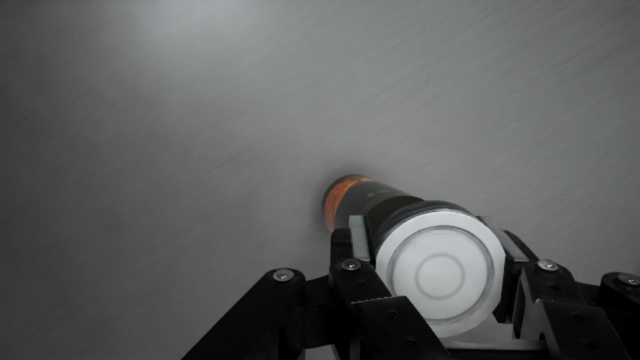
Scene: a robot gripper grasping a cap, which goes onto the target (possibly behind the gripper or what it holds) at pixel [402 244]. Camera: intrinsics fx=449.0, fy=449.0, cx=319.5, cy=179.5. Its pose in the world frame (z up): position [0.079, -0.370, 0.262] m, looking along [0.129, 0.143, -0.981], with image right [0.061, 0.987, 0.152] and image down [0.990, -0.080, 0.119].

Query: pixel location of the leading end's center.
(429, 260)
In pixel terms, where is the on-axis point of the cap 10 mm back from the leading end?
(437, 273)
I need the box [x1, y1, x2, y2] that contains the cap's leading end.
[368, 200, 492, 316]
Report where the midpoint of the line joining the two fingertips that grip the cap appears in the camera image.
(415, 237)
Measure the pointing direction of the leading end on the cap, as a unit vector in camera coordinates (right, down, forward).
[0.00, -0.22, 0.98]
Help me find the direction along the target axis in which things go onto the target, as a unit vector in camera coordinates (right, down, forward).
[-0.15, -0.12, 0.98]
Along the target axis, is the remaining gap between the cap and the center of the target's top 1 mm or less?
No
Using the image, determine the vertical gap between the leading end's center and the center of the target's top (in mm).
37.1 mm
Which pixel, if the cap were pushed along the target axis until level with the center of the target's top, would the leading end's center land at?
(394, 233)
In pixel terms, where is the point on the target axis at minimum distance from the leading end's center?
(440, 273)
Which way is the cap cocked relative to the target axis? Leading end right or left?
Right
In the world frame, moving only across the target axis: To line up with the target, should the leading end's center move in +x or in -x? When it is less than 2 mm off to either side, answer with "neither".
+x
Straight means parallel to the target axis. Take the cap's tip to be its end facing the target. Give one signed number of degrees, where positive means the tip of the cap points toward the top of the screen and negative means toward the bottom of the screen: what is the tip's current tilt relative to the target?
6
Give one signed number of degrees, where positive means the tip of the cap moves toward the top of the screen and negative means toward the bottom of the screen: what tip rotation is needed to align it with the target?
-6
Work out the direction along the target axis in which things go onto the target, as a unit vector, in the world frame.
[0.00, 0.00, -1.00]
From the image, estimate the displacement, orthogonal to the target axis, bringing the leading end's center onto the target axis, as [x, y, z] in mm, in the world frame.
[4.9, 3.4, 0.0]
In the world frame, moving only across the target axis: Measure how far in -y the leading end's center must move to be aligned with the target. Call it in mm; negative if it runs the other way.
-3.4
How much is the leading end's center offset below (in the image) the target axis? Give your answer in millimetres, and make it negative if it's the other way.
-4.7
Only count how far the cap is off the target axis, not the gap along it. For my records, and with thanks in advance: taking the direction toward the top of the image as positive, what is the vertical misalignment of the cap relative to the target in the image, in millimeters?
+4.7 mm
